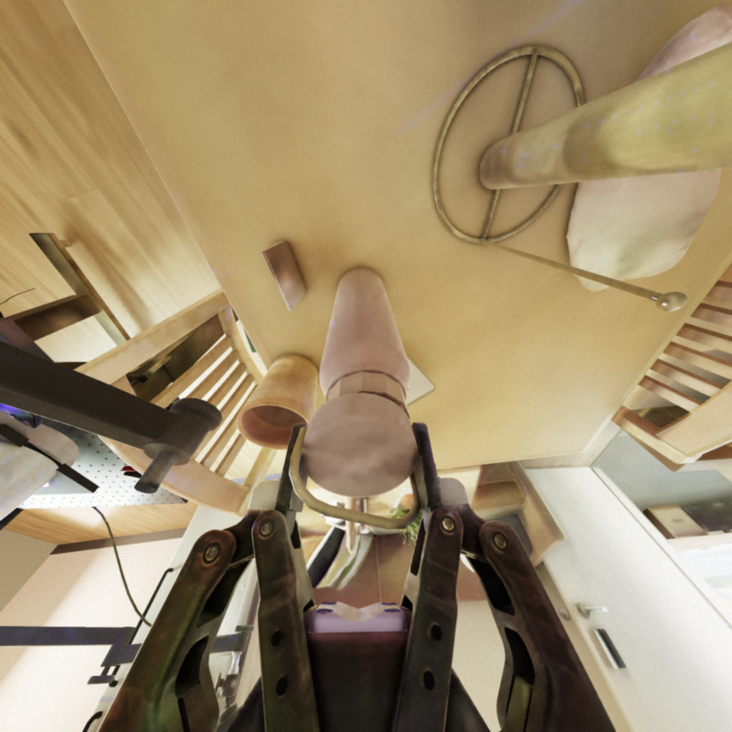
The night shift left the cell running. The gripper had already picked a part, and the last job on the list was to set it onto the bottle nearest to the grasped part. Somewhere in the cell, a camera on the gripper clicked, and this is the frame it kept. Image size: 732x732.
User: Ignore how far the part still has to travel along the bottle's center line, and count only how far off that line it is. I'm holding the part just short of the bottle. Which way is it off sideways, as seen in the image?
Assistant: Left.

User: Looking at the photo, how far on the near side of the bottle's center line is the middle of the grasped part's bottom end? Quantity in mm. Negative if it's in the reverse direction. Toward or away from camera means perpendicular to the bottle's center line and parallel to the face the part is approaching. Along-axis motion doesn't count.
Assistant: 2.9

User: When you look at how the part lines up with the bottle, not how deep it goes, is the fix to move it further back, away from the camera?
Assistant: Yes

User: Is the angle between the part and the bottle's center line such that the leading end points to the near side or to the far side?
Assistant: far side

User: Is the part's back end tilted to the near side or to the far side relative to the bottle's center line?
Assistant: near side

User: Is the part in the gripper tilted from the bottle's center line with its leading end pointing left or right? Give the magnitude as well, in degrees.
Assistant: right, 0.8°
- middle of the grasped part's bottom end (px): [359, 435]
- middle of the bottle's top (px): [367, 422]
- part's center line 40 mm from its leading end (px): [359, 507]
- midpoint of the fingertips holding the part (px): [360, 422]
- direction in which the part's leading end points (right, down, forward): [-0.02, -0.47, 0.88]
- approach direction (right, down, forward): [-0.03, -0.60, 0.80]
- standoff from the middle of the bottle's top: 11.5 mm
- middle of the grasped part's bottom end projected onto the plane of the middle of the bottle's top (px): [359, 419]
